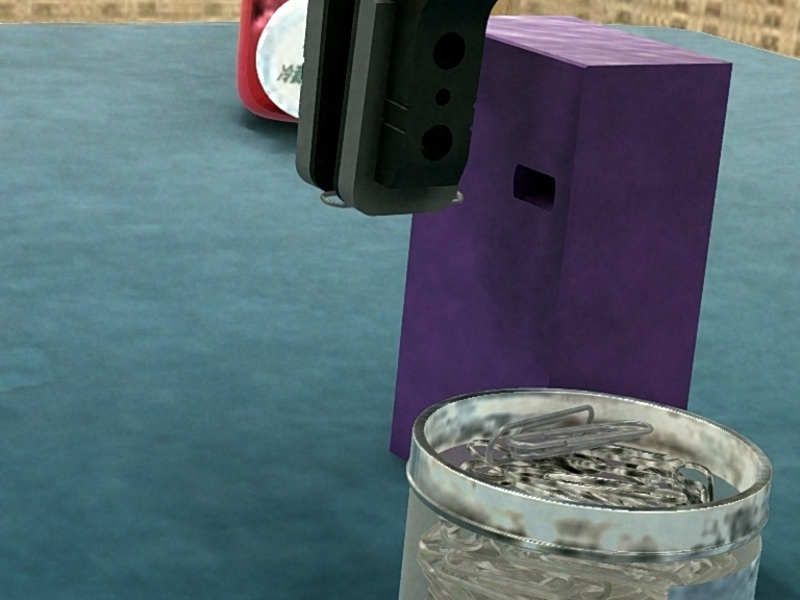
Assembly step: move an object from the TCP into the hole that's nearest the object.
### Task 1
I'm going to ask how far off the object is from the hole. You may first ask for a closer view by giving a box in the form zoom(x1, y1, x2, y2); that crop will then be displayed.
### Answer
zoom(420, 100, 580, 260)
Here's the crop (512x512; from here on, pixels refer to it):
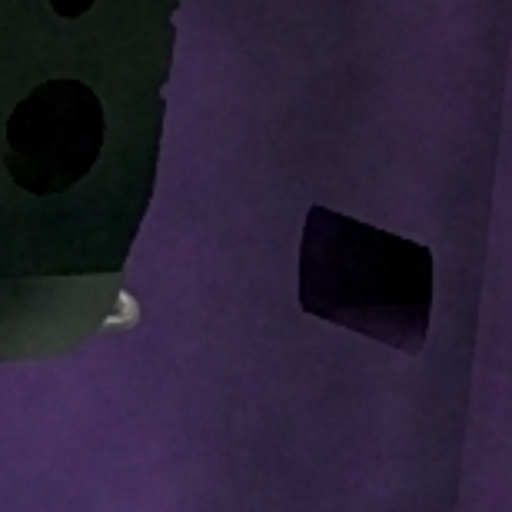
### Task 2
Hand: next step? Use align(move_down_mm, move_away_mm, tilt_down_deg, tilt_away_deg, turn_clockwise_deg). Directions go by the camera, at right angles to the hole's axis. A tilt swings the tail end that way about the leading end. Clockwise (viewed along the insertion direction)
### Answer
align(-0.5, -0.7, 0, 0, -8)
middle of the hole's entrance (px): (364, 279)
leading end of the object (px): (129, 300)
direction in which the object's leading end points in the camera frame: [0.84, -0.07, 0.54]
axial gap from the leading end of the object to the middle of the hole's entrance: 16 mm
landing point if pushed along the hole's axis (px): (357, 288)
